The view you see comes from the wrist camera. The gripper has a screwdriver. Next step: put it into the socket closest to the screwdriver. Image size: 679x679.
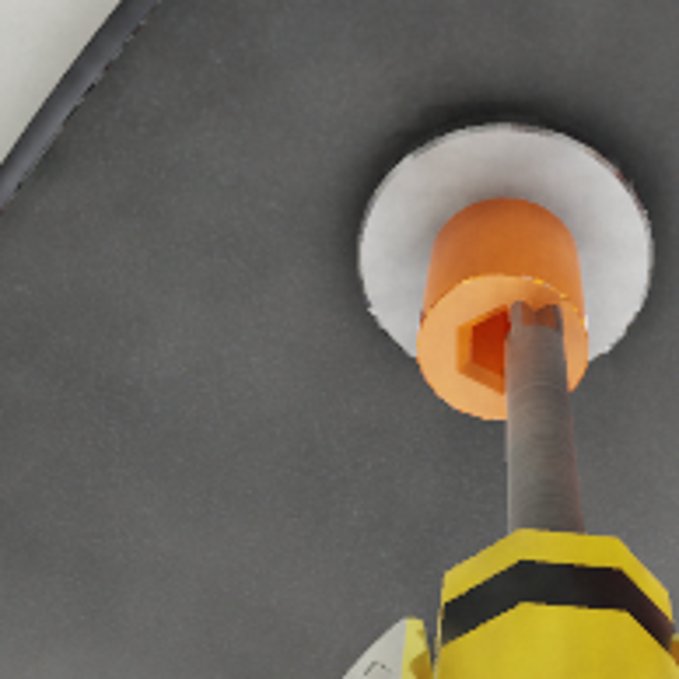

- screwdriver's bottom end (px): x=533, y=318
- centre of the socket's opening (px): x=502, y=350
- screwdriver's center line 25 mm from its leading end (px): x=538, y=406
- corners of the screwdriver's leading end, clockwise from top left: x=512, y=295, x=560, y=300, x=553, y=341, x=506, y=336
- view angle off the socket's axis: 31 degrees
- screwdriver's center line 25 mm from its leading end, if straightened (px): x=535, y=406
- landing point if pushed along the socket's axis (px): x=533, y=317
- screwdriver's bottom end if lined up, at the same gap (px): x=502, y=351

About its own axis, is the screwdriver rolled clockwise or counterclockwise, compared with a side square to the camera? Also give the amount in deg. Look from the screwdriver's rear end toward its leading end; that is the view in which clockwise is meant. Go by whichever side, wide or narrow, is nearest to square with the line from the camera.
11 degrees clockwise

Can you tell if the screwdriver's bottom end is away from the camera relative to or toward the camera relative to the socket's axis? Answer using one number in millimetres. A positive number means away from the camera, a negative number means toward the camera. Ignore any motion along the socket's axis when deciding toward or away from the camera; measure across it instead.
-6.1

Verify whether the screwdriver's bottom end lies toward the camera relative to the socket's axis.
yes

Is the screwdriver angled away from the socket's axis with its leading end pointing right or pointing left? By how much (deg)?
1 degree left
